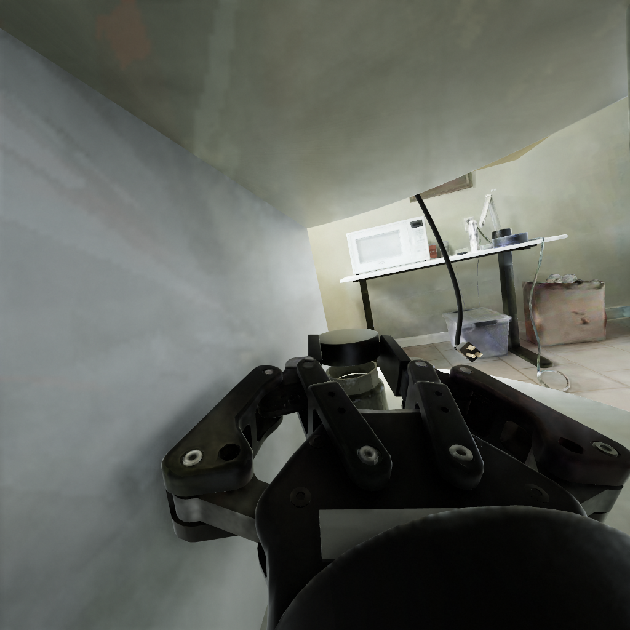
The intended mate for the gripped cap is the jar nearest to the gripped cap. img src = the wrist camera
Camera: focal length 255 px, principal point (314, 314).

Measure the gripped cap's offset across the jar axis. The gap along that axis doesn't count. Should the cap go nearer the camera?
No
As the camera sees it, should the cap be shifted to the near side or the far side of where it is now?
the far side
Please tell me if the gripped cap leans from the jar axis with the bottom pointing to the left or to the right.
left
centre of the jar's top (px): (350, 368)
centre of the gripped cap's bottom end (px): (347, 355)
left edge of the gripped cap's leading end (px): (315, 358)
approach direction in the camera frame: [0.20, 0.97, 0.14]
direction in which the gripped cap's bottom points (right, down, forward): [0.13, 0.98, 0.14]
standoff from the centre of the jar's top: 13.2 mm
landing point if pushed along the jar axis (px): (350, 373)
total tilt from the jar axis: 4.3°
